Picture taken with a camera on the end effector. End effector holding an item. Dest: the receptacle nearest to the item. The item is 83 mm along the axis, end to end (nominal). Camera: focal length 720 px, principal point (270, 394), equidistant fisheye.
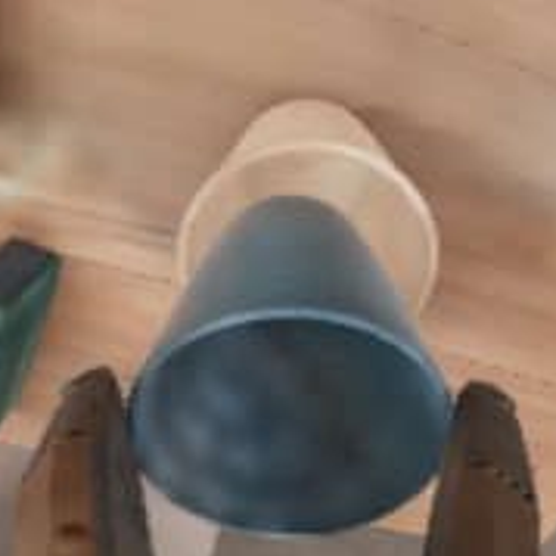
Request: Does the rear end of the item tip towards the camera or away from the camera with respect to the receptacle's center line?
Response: Away
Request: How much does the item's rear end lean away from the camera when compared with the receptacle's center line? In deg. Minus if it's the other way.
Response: +3
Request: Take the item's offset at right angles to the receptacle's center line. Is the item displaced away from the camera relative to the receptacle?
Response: No
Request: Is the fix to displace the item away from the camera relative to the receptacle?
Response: Yes
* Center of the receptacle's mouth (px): (307, 265)
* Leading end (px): (291, 256)
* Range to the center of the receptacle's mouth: 24.4 cm
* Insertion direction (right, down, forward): [0.03, -0.66, 0.75]
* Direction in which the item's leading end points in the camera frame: [0.03, -0.69, 0.72]
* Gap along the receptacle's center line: 3.0 mm
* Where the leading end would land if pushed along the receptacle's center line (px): (291, 252)
